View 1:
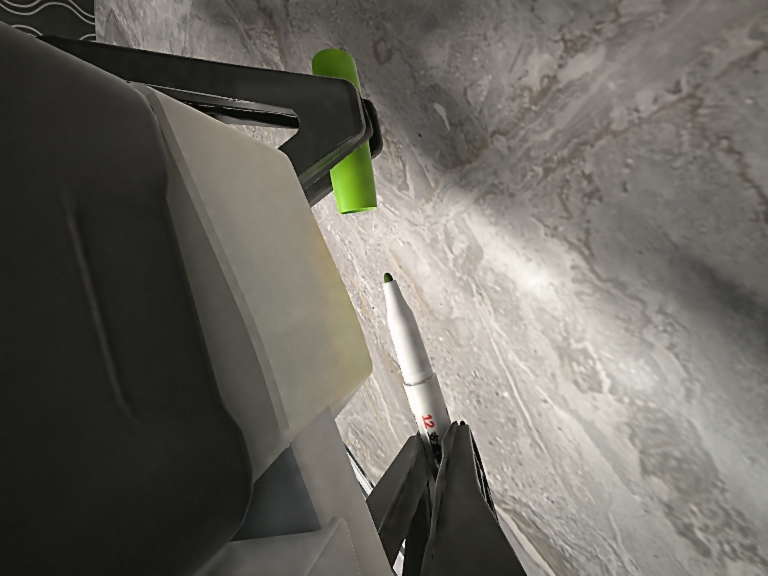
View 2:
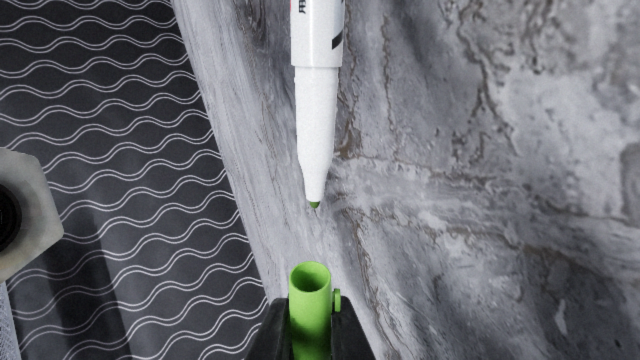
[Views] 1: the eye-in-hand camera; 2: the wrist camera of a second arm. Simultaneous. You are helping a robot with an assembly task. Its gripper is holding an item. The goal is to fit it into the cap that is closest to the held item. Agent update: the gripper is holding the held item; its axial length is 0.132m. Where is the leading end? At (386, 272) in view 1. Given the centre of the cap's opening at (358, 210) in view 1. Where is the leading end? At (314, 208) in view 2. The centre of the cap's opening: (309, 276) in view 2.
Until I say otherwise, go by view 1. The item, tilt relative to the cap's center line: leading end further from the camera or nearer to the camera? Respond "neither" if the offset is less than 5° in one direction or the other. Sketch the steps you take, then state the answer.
Leading end at (386, 272)
30 mm back along its center line: (417, 370)
If it were straight, that would be at (403, 373)
The difference has a component of 0.5 px nearer to the camera
At about 1.01 px/mm, that's 0.5 / 1.01 = 0.5 mm
Its rear end leans asin(0.5 / 30) = 1° that way, so its leading end points further from the camera
So: neither
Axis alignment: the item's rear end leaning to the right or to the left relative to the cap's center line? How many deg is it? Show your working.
Leading end at (386, 272)
30 mm back along its center line: (417, 370)
If it were straight, that would be at (403, 373)
The difference has a component of 14.1 px to the right
At about 3.43 px/mm, that's 14.1 / 3.43 = 4.1 mm
Its rear end leans asin(4.1 / 30) = 8° that way, so its leading end points to the left
So: 8° right
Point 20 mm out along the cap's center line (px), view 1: (370, 280)
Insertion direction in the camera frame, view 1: [-0.17, -0.98, -0.09]
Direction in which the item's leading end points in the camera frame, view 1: [-0.30, -0.95, -0.08]
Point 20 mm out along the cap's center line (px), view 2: (308, 215)
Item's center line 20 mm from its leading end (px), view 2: (315, 126)
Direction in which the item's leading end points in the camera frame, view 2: [-0.02, 0.91, 0.41]
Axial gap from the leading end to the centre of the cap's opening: 18.5 mm
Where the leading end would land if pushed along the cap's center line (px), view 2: (315, 262)
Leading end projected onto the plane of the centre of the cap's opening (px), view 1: (375, 207)
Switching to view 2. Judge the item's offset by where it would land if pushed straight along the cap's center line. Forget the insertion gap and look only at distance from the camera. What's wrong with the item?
Too far from the camera.
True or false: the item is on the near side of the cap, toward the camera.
False
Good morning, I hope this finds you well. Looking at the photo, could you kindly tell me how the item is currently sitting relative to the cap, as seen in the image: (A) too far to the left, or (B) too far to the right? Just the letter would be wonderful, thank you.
B
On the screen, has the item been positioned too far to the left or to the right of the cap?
It has been positioned too far to the right.
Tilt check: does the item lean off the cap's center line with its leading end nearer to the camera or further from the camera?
Nearer
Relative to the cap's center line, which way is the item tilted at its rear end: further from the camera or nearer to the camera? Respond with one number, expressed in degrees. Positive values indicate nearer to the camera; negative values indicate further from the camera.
-8
